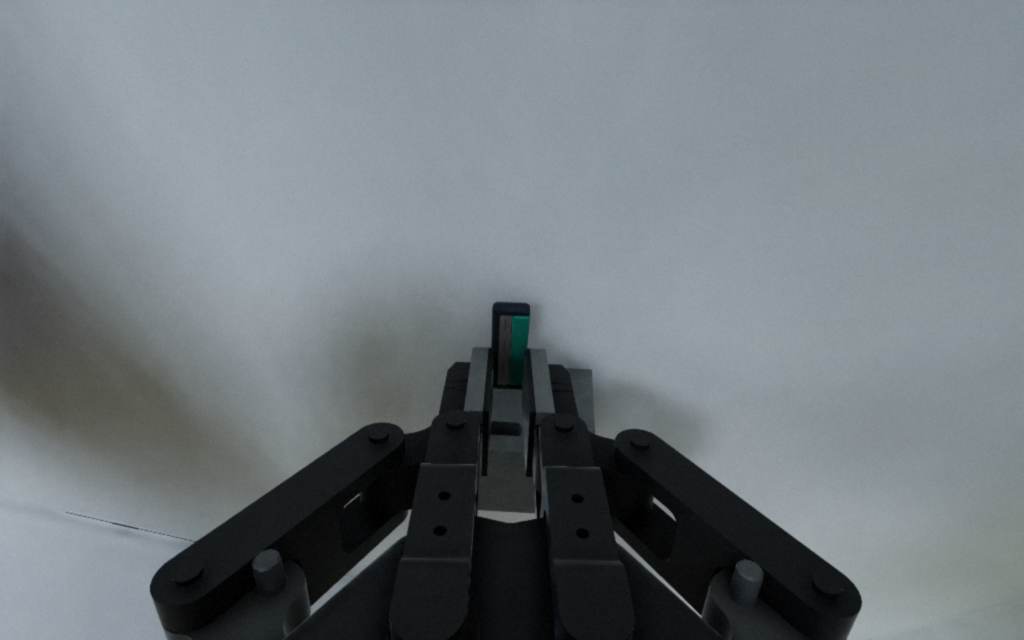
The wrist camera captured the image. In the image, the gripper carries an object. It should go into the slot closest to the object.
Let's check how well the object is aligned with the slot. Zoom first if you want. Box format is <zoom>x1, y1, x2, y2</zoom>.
<zoom>440, 270, 630, 460</zoom>
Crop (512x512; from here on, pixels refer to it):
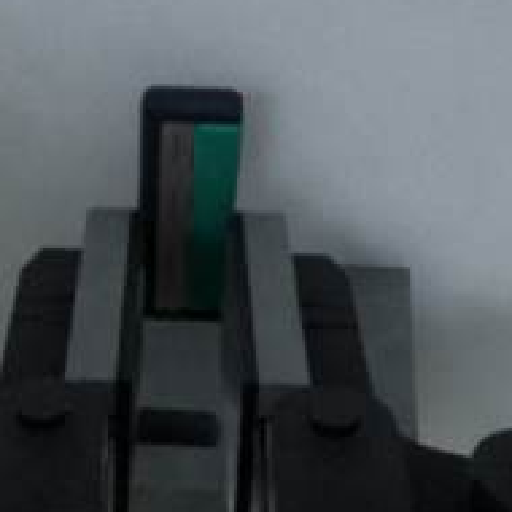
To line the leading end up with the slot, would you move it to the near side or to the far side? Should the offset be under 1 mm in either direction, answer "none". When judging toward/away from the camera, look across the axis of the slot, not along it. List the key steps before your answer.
Leading end at (181, 306), slot at (175, 427)
Gap along the axis ≈ 21.4 mm
Pushed straight in, it lands at (178, 401)
Its miss has a component of 25.9 px to the far side
Scale that way ≈ 6.3 px/mm
Offset = 25.9 / 6.3 = 4.1 mm
So: Near side
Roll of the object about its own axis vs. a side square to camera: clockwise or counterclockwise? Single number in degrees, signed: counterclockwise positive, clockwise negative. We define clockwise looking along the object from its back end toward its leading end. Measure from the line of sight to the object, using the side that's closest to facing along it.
1
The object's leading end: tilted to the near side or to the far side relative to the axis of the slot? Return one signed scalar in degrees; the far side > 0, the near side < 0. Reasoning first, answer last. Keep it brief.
If it were straight, the object would be seen about 37° from end-on
It's seen about 36° from end-on
Its back end leans 37 - 36 = 1° to the near side, so its leading end points to the far side
So: 1
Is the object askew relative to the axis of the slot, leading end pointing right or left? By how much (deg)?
1° left
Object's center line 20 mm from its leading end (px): (186, 206)
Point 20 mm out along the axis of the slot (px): (177, 340)
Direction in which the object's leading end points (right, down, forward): [-0.04, 0.67, 0.74]
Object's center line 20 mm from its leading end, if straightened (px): (183, 204)
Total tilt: 1°
